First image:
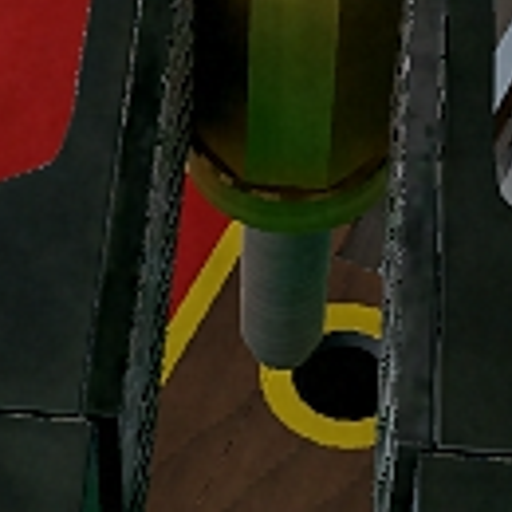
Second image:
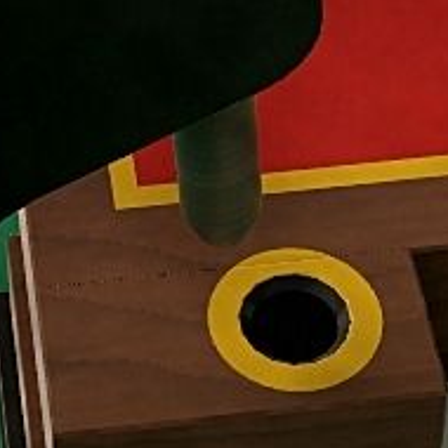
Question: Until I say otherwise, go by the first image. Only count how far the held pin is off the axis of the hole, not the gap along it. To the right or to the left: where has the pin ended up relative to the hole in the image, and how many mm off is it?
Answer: To the left, 4.9 mm
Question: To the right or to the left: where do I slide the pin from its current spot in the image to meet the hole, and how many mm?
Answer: To the right, 4.9 mm
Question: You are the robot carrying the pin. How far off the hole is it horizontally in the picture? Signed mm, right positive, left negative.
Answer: -4.9 mm
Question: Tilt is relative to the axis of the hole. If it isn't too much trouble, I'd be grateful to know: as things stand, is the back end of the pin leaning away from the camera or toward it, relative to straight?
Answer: Toward
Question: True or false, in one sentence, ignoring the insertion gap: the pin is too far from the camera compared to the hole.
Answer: False, it is not too far from the camera.
